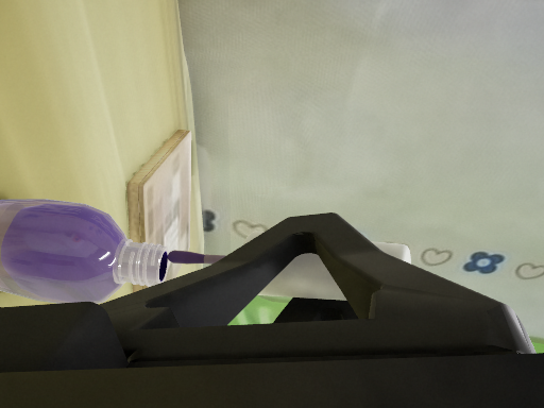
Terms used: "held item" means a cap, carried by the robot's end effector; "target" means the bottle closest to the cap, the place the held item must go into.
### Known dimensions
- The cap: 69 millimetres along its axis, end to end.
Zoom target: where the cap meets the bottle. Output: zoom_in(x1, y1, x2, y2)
zoom_in(140, 210, 250, 320)
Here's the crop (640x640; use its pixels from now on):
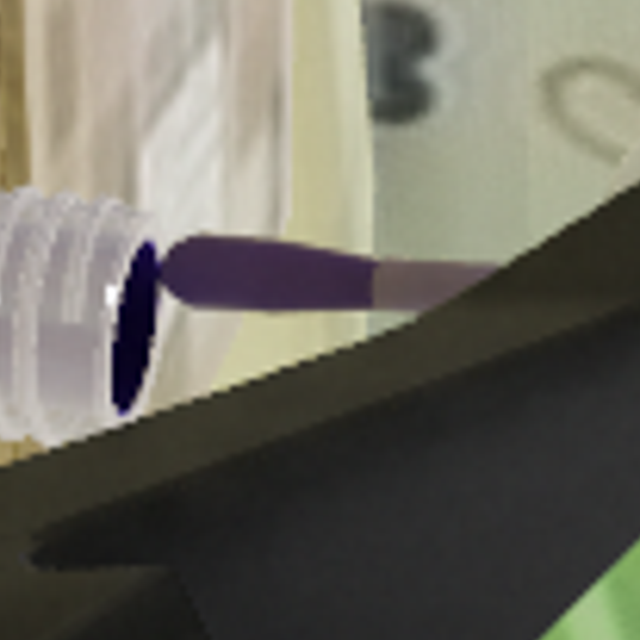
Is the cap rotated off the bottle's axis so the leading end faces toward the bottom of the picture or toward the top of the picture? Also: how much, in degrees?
2 degrees down
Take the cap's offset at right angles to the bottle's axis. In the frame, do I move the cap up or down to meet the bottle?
down
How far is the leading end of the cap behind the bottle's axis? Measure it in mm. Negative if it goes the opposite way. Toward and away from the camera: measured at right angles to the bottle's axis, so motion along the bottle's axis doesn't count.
-1.9
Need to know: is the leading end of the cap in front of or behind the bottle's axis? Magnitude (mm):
1.9 mm in front
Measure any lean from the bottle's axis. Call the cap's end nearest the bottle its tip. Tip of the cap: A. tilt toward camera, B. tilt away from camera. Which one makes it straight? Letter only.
A
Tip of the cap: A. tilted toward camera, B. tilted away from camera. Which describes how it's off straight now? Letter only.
B
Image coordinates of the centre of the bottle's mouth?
[137, 327]
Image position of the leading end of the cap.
[176, 269]
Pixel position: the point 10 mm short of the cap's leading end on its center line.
[343, 281]
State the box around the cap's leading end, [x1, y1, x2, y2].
[152, 230, 199, 308]
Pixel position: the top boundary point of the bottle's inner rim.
[151, 239]
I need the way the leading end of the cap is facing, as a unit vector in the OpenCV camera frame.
[-0.91, -0.02, 0.41]
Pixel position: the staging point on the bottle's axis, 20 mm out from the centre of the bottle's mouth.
[522, 376]
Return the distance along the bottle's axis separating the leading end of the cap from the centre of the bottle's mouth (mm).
2.0
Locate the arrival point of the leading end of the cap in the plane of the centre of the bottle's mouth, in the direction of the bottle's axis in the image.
[138, 264]
